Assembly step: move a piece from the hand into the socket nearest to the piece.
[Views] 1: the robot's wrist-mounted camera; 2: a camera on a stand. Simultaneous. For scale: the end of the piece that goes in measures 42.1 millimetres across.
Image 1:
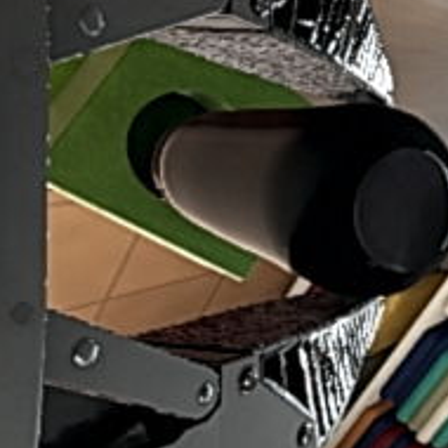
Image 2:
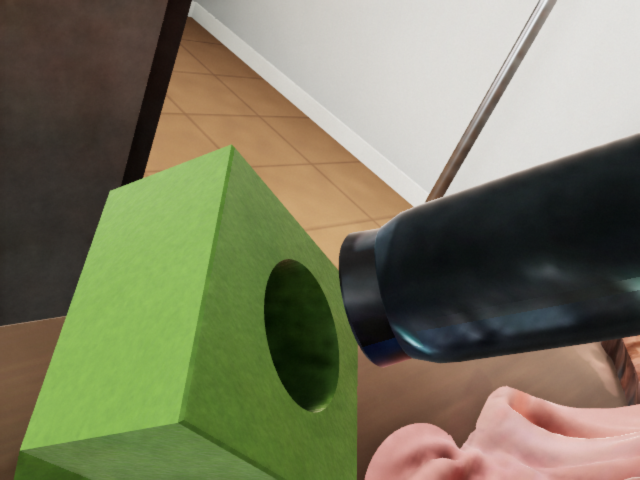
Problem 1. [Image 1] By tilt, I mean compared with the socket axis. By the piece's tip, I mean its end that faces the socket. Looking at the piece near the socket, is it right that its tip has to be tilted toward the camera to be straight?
Yes

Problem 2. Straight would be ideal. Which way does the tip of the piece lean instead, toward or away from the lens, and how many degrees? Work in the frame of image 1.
Away from the lens, 2°

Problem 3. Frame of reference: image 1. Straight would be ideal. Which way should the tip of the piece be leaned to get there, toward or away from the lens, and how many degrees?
Toward the lens, 2°

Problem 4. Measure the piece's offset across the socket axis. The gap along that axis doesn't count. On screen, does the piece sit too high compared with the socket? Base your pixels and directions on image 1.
No

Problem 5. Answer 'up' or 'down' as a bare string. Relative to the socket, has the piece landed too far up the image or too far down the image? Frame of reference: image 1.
down

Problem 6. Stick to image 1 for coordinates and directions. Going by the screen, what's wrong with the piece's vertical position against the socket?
It's low
